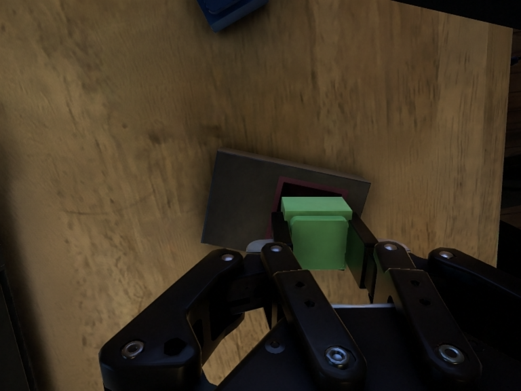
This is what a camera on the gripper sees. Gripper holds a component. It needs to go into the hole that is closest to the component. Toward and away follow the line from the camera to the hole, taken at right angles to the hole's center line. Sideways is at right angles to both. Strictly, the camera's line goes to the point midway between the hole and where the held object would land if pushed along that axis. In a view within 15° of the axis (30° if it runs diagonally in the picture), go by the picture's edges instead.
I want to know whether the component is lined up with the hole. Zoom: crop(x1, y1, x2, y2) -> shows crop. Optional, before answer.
crop(210, 150, 360, 300)
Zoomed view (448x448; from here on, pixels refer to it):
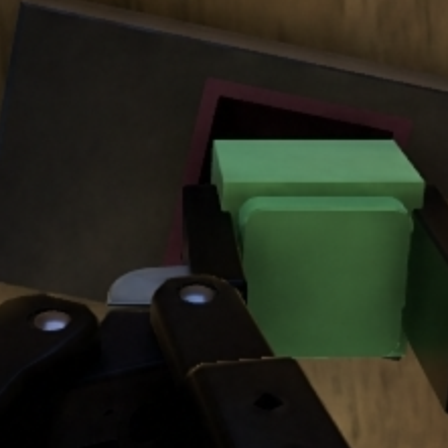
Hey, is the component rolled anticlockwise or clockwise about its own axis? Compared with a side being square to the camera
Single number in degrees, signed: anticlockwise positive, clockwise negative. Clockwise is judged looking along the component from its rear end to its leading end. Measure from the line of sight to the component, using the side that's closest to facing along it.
-23.3
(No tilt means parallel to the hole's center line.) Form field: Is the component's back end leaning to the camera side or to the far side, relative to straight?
The back end leans 4.3° to the far side.
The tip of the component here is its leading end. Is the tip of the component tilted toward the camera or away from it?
toward
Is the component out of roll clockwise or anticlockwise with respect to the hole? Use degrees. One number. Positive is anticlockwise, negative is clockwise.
11.4
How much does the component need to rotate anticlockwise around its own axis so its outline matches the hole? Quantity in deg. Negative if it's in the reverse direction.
-11.4
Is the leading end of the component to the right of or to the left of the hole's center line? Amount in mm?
0.5 mm right
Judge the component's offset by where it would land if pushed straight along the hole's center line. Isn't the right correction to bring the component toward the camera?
Yes
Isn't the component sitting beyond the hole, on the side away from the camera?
Yes
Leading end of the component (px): (298, 222)
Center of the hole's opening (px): (285, 197)
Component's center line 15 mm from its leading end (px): (313, 259)
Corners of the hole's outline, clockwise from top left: (218, 95), (394, 131), (347, 293), (179, 260)
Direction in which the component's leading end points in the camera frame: [-0.03, -0.33, 0.94]
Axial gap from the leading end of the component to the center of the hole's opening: 5.6 mm
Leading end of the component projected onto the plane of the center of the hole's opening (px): (293, 211)
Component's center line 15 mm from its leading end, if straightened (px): (311, 253)
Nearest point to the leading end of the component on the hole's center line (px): (289, 207)
